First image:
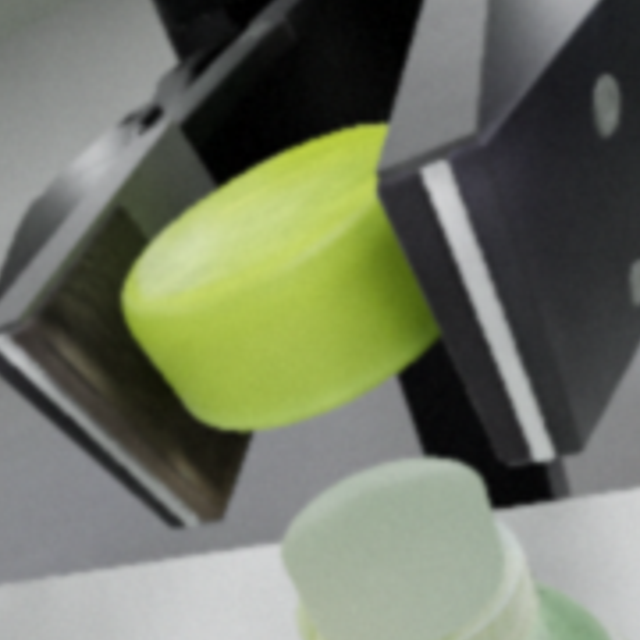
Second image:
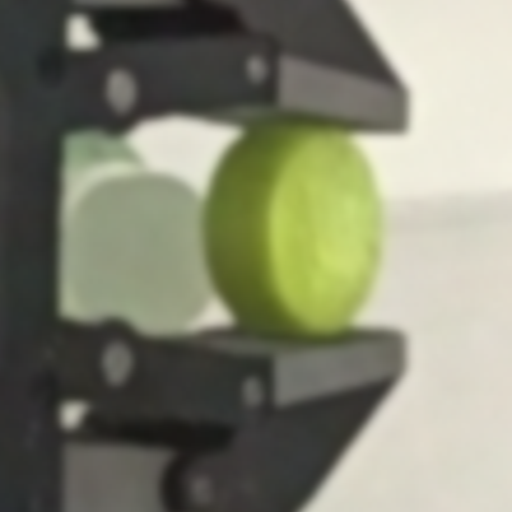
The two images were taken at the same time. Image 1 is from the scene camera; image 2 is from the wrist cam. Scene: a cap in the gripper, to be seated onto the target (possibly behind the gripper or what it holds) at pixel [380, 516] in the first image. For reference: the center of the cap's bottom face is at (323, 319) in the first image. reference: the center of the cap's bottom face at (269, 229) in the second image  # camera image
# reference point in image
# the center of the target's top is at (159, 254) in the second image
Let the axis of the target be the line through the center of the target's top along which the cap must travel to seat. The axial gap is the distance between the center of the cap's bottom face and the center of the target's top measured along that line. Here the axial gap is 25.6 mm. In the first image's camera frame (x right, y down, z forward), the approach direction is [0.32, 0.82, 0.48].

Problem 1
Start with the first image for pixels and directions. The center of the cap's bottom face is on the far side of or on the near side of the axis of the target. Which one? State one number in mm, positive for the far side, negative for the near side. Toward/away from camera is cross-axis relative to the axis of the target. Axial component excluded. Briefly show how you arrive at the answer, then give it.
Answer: The first image: leading end at (323, 319), target at (380, 516)
The second image: leading end at (269, 229), target at (159, 254)
Let g be the gap along the axis, d the offset away from the first image's camera, and s the offset to the right in the first image
s ≈ 2.0 mm
In the first image it looks 19.7 mm out along the axis: 0.86 g + 0.52 d - 0.01 s = 19.7
In the second image it looks 16.4 mm out along the axis: 0.54 g - 0.76 d - 0.37 s = 16.4
Solving: g = 25.6 mm, d = -4.4 mm
So: -4.4
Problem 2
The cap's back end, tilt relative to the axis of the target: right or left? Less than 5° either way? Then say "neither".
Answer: Left
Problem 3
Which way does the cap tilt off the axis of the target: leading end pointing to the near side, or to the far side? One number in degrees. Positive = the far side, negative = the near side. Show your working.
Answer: If it were straight, the cap would be seen about 76° from end-on
It's seen about 65° from end-on
Its back end leans 76 - 65 = 11° to the near side, so its leading end points to the far side
So: 11
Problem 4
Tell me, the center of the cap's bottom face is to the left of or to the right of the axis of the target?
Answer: Right
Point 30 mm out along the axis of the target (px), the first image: (284, 275)
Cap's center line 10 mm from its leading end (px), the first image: (271, 224)
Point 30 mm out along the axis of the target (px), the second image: (271, 254)
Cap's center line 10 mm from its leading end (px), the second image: (324, 230)
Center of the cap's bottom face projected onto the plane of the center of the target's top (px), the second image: (174, 231)
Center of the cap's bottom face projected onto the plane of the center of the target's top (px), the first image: (403, 528)
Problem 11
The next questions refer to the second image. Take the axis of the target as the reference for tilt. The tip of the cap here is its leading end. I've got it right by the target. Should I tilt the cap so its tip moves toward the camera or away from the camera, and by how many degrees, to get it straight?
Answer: Tip away from the camera, 14°
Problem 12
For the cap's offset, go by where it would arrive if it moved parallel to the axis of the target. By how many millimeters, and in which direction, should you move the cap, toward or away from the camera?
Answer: 3.1 mm toward the camera
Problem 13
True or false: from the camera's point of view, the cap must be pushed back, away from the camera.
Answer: False
